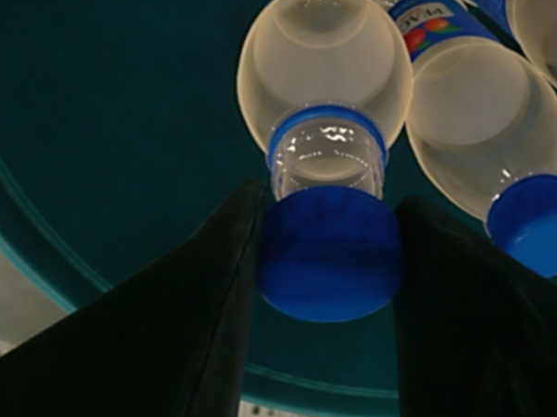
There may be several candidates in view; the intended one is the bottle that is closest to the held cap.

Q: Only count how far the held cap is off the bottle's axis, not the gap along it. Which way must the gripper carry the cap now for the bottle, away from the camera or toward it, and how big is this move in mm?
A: Toward the camera, 2.1 mm.
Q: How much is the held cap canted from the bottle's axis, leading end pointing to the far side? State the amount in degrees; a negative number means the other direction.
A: -1.0
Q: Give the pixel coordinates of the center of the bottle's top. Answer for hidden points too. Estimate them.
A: [328, 193]
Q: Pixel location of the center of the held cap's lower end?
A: [328, 238]
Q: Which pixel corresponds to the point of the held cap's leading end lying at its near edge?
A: [326, 184]
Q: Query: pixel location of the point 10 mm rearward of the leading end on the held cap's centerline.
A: [330, 275]
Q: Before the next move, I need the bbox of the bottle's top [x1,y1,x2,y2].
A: [275, 149, 380, 230]
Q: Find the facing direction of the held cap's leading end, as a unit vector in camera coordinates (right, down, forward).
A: [0.00, -0.70, 0.72]
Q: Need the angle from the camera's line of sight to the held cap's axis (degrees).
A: 47.7°
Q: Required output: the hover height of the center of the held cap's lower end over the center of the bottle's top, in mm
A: 12.4 mm
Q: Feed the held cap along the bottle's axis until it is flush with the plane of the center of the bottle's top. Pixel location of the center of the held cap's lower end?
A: [327, 200]
